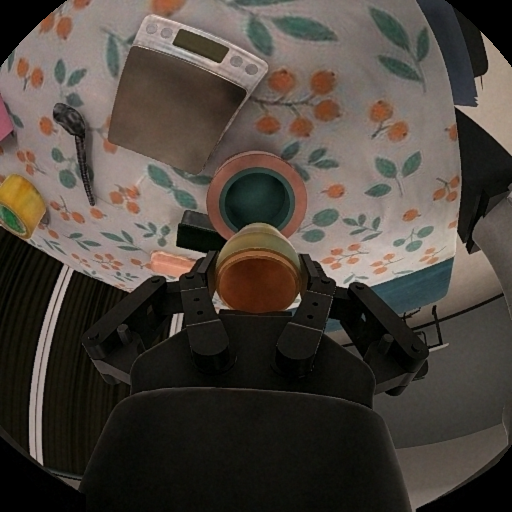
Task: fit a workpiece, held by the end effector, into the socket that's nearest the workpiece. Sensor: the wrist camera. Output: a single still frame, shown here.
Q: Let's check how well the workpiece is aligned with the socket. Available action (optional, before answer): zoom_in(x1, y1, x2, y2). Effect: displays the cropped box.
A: zoom_in(170, 110, 380, 320)
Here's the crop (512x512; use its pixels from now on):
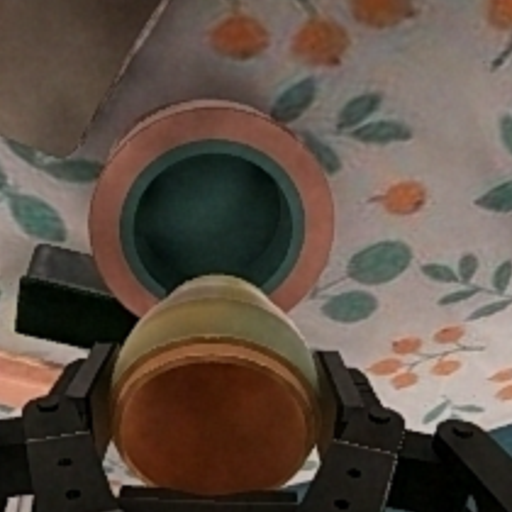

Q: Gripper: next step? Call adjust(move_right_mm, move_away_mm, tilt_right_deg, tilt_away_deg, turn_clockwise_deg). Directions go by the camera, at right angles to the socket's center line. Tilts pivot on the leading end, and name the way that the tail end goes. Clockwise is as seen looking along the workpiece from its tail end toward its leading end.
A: adjust(4.0, -24.5, 5, 0, 0)

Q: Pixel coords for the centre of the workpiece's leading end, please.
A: (217, 328)

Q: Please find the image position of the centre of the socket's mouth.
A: (213, 231)

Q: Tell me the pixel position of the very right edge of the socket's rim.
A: (292, 219)

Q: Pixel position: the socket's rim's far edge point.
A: (224, 301)

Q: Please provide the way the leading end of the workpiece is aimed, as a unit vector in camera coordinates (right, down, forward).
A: [0.03, -0.54, 0.84]

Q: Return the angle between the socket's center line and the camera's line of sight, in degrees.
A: 19°

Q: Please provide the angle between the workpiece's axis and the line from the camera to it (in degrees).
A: 30°

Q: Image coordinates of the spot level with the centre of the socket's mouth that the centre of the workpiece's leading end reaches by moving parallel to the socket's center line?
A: (212, 292)
